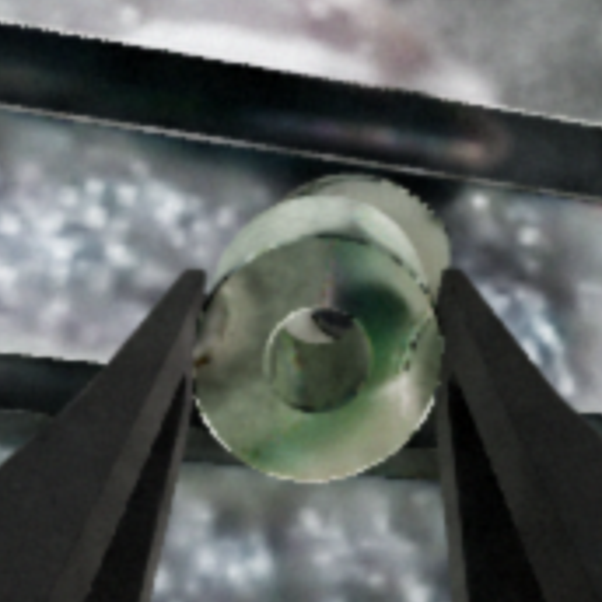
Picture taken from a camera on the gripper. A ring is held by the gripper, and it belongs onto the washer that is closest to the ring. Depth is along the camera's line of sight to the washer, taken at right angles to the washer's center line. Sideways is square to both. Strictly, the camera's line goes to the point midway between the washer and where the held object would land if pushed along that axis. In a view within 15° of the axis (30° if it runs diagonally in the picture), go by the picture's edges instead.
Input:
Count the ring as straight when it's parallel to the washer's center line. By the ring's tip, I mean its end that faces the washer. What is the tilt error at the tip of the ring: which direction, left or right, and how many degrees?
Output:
Right, 9°
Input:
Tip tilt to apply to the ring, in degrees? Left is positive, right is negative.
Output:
+9°
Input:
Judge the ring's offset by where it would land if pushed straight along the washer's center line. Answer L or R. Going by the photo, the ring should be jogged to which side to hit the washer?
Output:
R
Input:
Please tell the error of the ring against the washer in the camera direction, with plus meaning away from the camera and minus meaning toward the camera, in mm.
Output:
-5 mm
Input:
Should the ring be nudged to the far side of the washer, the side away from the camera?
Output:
Yes
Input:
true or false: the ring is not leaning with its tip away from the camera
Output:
true
